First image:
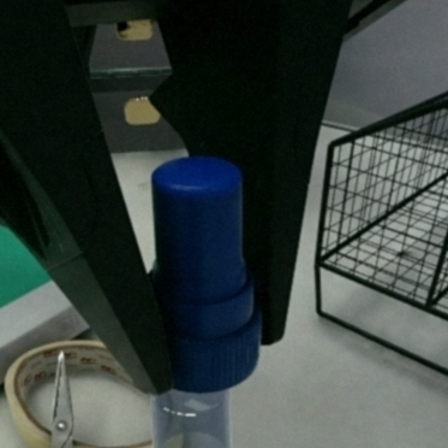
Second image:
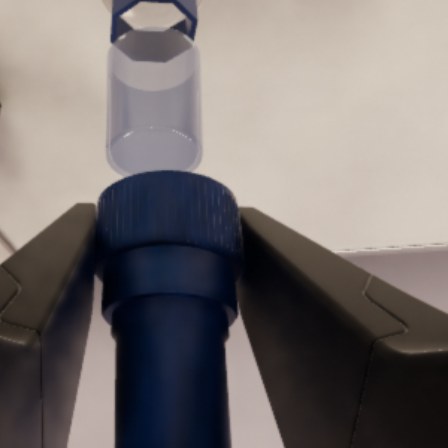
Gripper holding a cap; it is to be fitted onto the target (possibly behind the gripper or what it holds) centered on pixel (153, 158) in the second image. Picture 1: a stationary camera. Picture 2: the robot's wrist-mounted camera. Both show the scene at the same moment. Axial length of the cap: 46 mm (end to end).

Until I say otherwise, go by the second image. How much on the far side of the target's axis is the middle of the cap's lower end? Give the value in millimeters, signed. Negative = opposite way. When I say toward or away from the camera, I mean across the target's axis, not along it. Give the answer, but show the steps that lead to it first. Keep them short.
The second image: leading end at (166, 208), target at (153, 158)
The first image: leading end at (201, 355), target at (189, 387)
Let g be the gap along the axis, d the offset away from the second image's camera, and s the offset to the right in the second image
s ≈ 2.3 mm
In the second image it looks 10.0 mm out along the axis: 0.82 g + 0.57 d - 0.01 s = 10.0
In the first image it looks 7.5 mm out along the axis: 0.74 g - 0.54 d + 0.41 s = 7.5
Solving: g = 10.6 mm, d = 2.4 mm
Answer: 2.4

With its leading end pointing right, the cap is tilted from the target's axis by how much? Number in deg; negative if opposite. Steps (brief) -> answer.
Leading end at (166, 208)
30 mm back along its center line: (170, 366)
If it were straight, that would be at (169, 367)
The difference has a component of 0.6 px right
At about 6.08 px/mm, that's 0.6 / 6.08 = 0.1 mm
Its rear end leans asin(0.1 / 30) = 0° that way
Answer: 0

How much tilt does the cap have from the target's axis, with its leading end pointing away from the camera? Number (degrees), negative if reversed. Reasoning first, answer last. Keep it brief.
If it were straight, the cap would be seen about 60° from end-on
It's seen about 60° from end-on
Its rear end leans 60 - 60 = 0°
Answer: 0
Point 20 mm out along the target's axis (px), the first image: (186, 323)
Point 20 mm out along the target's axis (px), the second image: (154, 246)
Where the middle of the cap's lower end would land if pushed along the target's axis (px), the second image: (165, 164)
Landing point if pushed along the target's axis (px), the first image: (202, 387)

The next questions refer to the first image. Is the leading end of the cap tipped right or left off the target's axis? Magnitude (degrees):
0 degrees

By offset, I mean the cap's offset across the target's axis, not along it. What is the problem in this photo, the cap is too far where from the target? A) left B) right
B

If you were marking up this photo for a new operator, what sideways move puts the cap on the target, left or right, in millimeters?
Left, 3.3 mm
